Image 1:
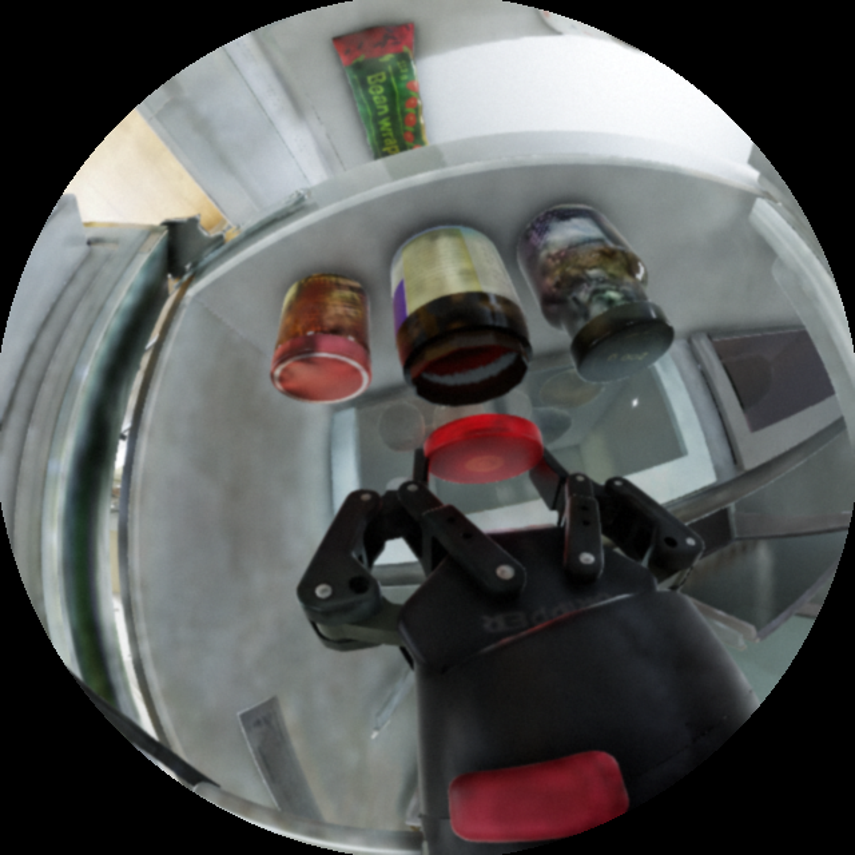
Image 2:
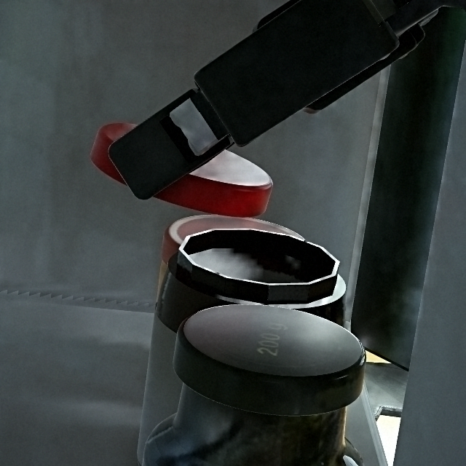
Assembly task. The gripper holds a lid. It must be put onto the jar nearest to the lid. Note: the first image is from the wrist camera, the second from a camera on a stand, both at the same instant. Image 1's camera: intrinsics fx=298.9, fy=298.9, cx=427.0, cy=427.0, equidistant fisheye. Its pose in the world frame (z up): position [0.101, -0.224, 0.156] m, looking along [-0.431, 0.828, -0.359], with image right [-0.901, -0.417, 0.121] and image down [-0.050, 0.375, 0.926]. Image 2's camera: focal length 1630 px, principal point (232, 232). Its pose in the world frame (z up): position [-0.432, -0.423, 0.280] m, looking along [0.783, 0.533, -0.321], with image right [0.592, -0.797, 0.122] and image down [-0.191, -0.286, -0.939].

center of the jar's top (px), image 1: (471, 380)
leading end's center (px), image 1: (482, 445)
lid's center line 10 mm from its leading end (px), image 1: (484, 462)
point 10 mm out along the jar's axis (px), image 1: (475, 399)
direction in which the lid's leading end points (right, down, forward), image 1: [-0.01, -0.86, 0.51]
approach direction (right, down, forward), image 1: [-0.12, -0.93, 0.36]
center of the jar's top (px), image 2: (259, 255)
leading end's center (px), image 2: (177, 183)
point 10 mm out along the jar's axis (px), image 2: (263, 228)
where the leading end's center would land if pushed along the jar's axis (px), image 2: (170, 244)
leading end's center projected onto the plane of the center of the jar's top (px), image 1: (475, 407)

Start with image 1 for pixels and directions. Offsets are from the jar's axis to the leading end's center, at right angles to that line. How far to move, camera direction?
31.7 mm toward the camera.

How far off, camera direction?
31.7 mm too far from the camera.

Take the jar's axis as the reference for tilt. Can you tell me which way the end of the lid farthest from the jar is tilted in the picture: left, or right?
Left

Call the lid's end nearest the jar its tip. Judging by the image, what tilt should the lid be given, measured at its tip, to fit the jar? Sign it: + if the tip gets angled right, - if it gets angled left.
-4°

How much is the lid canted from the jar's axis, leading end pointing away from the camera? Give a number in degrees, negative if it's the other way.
11

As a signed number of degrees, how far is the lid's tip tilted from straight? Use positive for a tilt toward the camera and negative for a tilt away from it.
-11°

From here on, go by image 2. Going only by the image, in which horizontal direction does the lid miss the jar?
Leftward

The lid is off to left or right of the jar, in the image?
Left
